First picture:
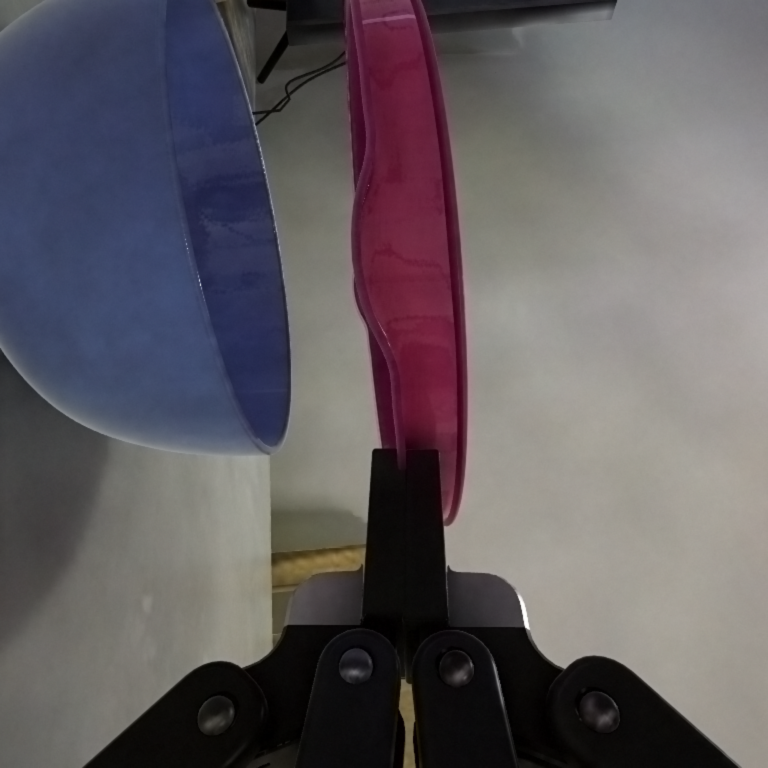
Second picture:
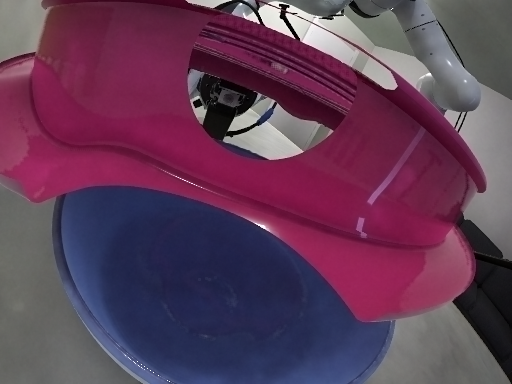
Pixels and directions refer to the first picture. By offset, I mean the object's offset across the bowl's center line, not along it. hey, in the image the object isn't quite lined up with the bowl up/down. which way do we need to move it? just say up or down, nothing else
up

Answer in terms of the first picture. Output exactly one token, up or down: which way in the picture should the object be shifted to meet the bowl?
up

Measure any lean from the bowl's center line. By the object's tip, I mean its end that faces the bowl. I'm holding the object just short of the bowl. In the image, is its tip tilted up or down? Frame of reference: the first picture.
Up

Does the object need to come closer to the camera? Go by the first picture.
No.

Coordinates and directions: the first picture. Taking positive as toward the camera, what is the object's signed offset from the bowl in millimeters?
+9.1 mm
